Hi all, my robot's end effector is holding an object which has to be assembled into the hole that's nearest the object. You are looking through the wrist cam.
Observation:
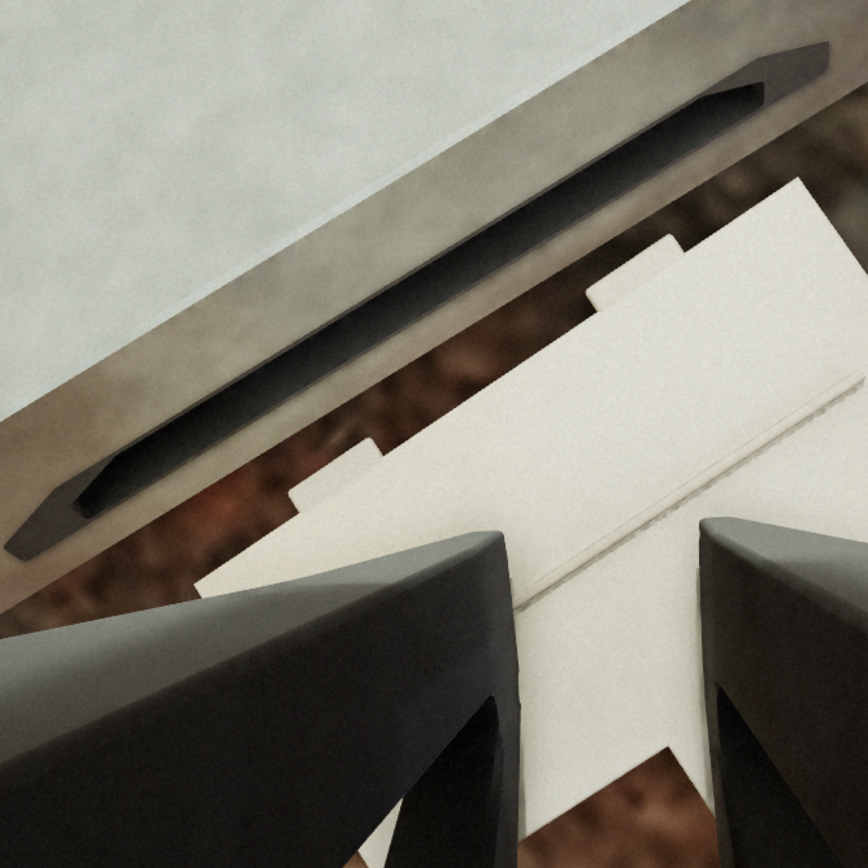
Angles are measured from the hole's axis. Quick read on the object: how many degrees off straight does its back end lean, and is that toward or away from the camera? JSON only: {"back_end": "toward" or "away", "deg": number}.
{"back_end": "away", "deg": 16}
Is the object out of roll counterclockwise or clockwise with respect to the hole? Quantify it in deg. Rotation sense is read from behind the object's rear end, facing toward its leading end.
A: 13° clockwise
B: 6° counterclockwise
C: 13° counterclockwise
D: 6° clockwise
B
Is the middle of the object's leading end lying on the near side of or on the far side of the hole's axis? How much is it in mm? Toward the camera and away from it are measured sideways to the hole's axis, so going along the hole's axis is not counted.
far side, 9 mm
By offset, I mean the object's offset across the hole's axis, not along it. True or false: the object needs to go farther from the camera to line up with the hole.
False
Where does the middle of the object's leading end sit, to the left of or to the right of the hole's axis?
right
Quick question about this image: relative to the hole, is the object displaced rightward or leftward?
It's displaced rightward.
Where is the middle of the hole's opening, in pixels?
[419, 293]
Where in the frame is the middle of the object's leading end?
[476, 364]
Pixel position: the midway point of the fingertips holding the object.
[606, 606]
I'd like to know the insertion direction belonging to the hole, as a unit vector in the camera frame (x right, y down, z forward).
[-0.49, -0.79, 0.37]
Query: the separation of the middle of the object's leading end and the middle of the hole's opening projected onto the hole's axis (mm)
2 mm
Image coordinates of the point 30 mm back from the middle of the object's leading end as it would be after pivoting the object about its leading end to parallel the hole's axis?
[681, 673]
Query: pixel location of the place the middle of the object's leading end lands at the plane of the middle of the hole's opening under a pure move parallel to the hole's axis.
[462, 343]
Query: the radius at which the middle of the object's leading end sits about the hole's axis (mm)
9 mm
